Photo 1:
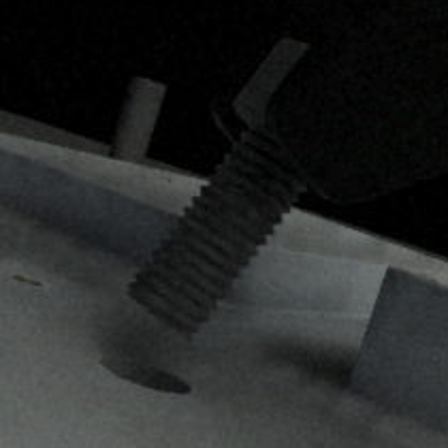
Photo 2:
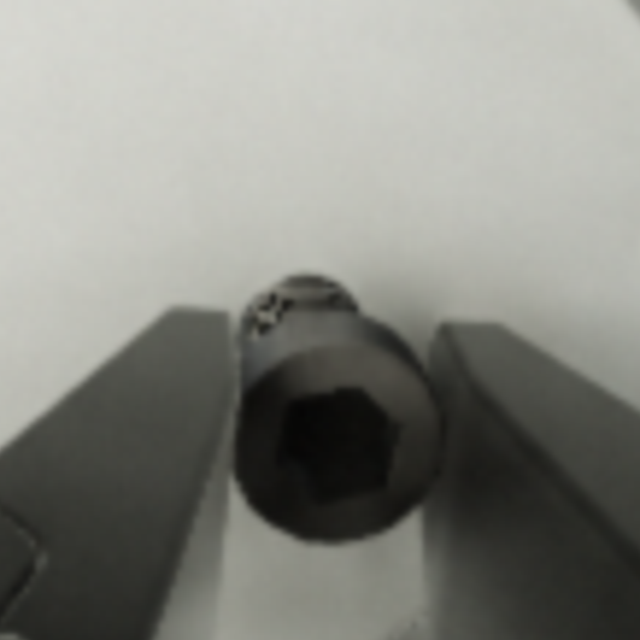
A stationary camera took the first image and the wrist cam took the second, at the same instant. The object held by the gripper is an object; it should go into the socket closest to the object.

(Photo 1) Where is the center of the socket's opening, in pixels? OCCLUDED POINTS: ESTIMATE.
(145, 373)

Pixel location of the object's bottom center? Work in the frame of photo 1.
(157, 315)

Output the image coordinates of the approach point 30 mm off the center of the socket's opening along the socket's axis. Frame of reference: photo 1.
(242, 68)

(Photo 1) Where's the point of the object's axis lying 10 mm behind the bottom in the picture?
(221, 230)

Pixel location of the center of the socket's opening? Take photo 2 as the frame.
(296, 339)

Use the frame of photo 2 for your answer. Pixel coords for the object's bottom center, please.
(304, 325)

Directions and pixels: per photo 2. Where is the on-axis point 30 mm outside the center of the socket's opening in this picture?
(334, 293)

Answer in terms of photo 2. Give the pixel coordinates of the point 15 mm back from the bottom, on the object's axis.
(320, 383)

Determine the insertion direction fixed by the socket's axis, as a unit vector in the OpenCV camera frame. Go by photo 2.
[0.04, 0.24, 0.97]

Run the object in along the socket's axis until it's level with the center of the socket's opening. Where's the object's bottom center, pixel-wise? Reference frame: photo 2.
(298, 332)

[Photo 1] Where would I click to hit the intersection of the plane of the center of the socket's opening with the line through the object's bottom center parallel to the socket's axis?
(139, 372)

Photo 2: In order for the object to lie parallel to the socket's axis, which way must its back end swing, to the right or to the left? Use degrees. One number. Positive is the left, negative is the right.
-0.8

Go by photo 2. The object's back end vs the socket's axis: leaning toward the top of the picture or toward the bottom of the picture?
down

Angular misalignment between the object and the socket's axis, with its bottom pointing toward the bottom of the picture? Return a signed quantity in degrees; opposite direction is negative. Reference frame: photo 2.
-20.6
